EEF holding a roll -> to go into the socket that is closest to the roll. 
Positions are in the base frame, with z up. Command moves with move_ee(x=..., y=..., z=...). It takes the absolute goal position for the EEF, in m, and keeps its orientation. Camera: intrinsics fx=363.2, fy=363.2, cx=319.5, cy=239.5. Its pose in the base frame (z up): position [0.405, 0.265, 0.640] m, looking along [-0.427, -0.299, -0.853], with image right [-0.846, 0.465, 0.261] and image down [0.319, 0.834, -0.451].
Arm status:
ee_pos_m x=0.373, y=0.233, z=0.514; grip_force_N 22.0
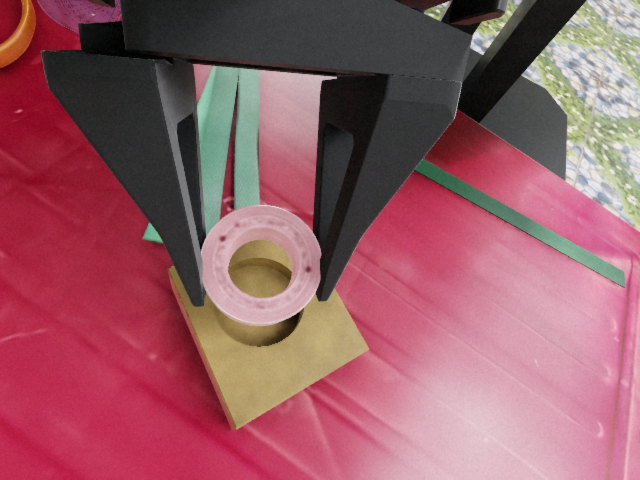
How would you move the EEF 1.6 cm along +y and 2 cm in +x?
move_ee(x=0.393, y=0.249, z=0.514)
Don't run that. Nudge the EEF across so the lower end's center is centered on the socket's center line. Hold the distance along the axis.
move_ee(x=0.370, y=0.235, z=0.514)
